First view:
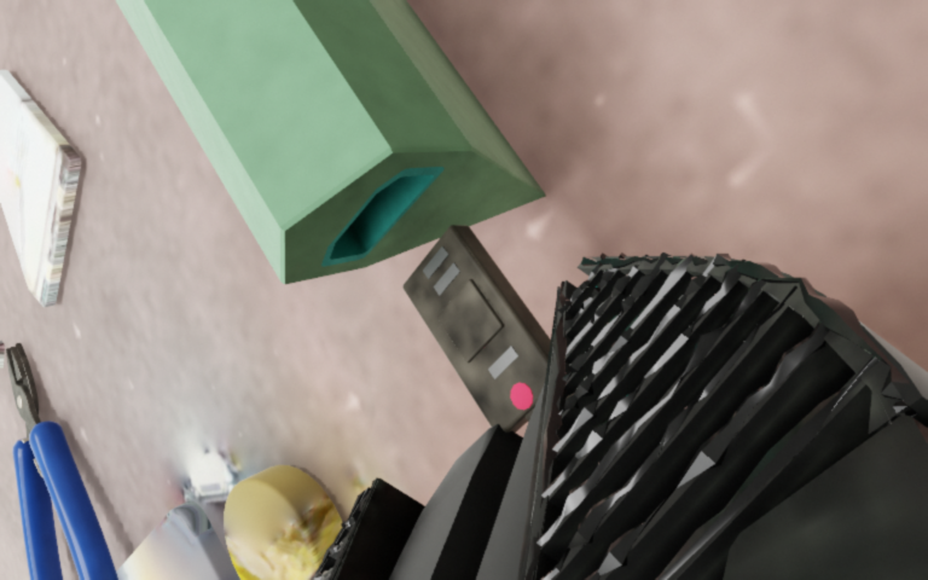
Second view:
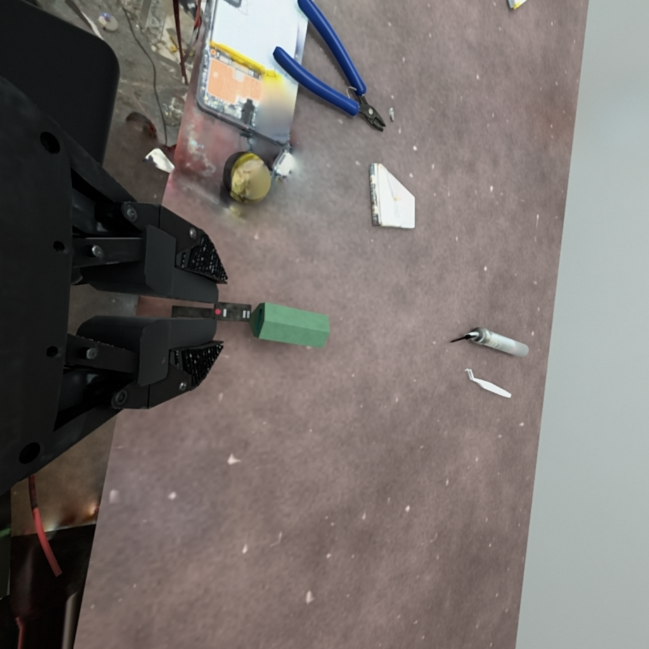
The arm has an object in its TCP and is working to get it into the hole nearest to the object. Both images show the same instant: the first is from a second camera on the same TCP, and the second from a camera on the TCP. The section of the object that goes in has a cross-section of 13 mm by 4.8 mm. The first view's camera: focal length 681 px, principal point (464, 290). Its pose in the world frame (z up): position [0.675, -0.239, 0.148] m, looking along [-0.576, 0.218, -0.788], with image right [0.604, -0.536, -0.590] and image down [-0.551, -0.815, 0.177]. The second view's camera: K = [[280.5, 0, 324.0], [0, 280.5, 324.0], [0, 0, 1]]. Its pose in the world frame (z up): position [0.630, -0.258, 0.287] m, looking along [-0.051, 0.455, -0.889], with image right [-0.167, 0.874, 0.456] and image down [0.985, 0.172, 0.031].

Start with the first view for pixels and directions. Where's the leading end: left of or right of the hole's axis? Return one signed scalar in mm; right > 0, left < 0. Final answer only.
4
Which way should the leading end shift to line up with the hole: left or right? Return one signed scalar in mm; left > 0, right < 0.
4
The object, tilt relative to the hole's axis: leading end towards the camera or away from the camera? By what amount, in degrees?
Away, 11°
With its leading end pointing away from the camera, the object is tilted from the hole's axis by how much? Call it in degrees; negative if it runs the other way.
11
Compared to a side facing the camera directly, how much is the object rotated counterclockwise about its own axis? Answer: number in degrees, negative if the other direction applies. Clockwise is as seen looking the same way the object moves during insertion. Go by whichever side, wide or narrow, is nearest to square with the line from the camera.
34
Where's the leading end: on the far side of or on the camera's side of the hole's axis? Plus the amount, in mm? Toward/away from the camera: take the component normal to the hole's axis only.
Far side, 11 mm
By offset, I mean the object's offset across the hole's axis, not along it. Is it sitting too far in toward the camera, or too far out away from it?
Too far out away from it
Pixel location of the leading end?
(433, 255)
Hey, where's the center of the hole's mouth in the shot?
(376, 218)
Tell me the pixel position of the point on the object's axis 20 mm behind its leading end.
(511, 370)
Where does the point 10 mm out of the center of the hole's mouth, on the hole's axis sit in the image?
(418, 283)
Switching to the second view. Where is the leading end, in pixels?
(250, 313)
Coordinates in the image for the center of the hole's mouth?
(259, 319)
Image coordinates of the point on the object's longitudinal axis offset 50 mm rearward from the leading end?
(175, 307)
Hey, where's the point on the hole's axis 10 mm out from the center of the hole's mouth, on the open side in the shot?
(245, 317)
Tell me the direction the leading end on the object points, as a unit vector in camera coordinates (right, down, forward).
[0.82, 0.05, 0.58]
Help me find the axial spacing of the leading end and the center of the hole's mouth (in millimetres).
5 mm
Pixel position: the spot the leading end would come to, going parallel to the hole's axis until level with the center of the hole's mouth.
(256, 314)
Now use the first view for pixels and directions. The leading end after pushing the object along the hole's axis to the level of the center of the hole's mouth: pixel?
(416, 229)
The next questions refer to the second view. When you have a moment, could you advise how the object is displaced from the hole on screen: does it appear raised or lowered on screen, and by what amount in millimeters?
Raised, 4 mm
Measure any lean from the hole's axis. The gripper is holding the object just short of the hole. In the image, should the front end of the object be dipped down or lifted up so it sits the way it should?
down
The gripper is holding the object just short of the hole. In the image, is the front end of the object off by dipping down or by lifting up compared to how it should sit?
up
